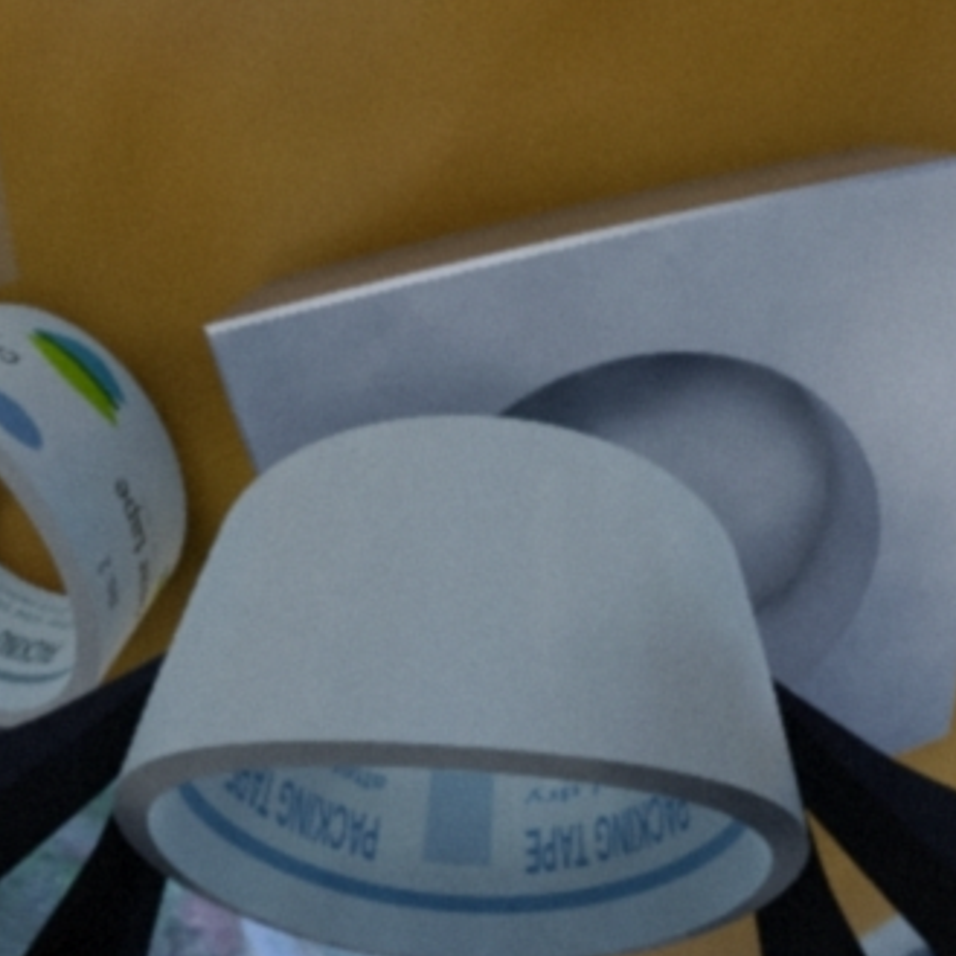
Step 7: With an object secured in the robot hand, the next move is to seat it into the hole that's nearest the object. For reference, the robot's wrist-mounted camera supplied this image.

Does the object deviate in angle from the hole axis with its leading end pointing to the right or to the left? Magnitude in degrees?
right, 4 degrees
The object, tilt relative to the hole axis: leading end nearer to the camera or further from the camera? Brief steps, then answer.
If it were straight, the object would be seen about 39° from end-on
It's seen about 52° from end-on
Its rear end leans 52 - 39 = 13° further from the camera, so its leading end points nearer to the camera
So: nearer
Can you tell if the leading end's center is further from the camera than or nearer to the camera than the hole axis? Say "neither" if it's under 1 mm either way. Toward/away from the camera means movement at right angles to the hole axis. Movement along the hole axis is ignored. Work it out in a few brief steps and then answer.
Leading end at (474, 631), hole at (656, 587)
Gap along the axis ≈ 14.6 mm
Pushed straight in, it lands at (476, 580)
Its miss has a component of 33.9 px nearer to the camera
Scale that way ≈ 4.5 px/mm
Offset = 33.9 / 4.5 = 7.5 mm
So: nearer
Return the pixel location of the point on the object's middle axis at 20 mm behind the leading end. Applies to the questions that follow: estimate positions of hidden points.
(466, 737)
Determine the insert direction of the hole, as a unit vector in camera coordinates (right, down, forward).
[0.00, -0.27, 0.96]
